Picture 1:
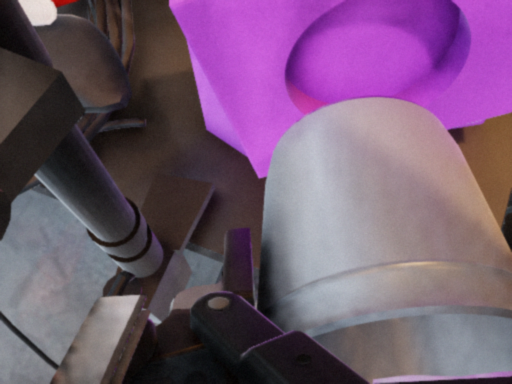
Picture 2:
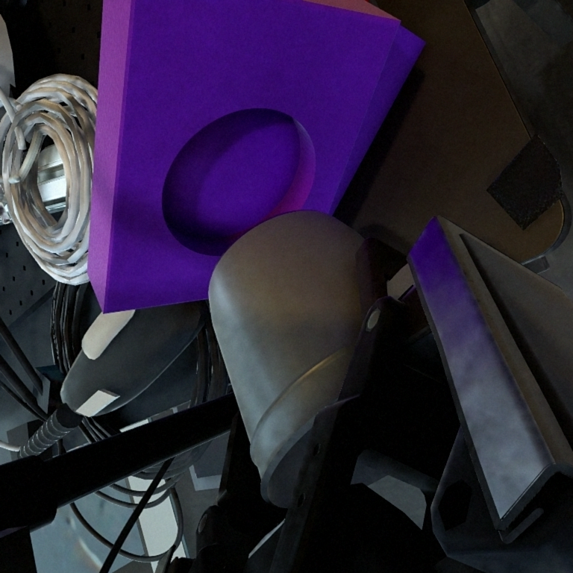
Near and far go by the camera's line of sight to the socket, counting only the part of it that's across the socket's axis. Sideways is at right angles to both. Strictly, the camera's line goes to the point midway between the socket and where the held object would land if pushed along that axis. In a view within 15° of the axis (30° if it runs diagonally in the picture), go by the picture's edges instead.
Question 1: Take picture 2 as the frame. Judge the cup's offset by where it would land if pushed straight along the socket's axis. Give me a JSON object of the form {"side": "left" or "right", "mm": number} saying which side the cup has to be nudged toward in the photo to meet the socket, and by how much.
{"side": "right", "mm": 8.0}
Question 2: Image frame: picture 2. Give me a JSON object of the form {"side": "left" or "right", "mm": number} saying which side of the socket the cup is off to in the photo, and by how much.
{"side": "left", "mm": 8.0}
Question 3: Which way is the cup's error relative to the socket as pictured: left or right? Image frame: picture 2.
Left
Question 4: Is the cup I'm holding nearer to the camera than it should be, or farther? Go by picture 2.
It's farther than it should be.
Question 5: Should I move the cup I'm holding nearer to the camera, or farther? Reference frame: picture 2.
I should move it nearer.
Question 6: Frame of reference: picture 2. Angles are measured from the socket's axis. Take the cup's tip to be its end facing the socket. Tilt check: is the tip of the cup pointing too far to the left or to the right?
right
